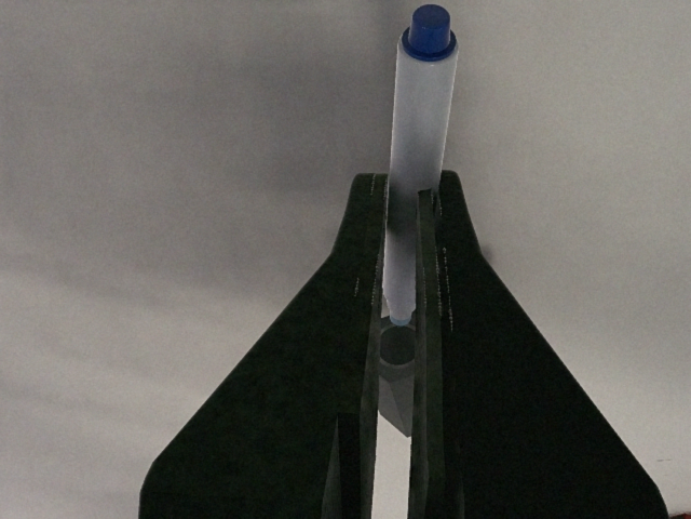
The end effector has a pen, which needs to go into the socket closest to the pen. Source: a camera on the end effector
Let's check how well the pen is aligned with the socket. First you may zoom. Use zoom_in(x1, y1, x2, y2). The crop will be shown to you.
zoom_in(290, 260, 440, 410)
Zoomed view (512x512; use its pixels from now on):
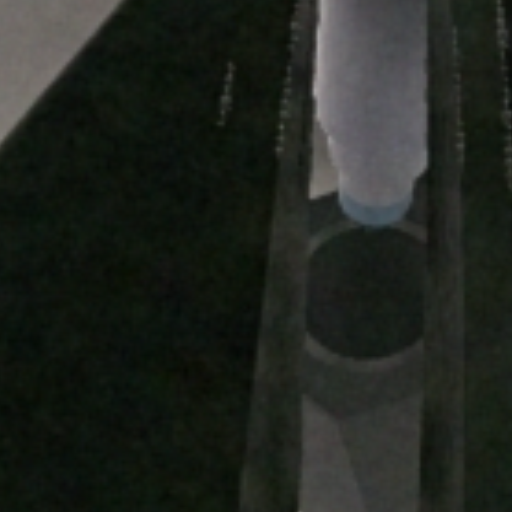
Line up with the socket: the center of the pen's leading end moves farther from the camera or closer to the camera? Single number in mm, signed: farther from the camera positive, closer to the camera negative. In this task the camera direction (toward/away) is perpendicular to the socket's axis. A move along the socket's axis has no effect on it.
-3.3
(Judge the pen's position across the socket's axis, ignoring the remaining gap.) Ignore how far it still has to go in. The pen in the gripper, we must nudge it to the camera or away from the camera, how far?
To the camera, 3.3 mm.
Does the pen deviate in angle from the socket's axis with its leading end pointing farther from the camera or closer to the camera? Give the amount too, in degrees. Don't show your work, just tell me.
3° farther
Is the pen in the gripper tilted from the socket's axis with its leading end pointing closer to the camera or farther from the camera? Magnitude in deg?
3° farther
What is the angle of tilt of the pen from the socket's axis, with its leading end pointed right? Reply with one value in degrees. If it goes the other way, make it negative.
-10
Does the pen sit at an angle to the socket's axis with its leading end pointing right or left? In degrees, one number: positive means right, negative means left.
-10
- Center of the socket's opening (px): (369, 291)
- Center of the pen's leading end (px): (371, 222)
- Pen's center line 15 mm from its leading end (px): (383, 111)
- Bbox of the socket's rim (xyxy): [295, 225, 445, 360]
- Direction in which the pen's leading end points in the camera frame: [0.01, 0.55, 0.83]
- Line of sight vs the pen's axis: 29°
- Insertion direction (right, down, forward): [0.19, 0.55, 0.81]
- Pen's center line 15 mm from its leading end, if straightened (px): (342, 111)
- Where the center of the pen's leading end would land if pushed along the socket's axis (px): (378, 246)
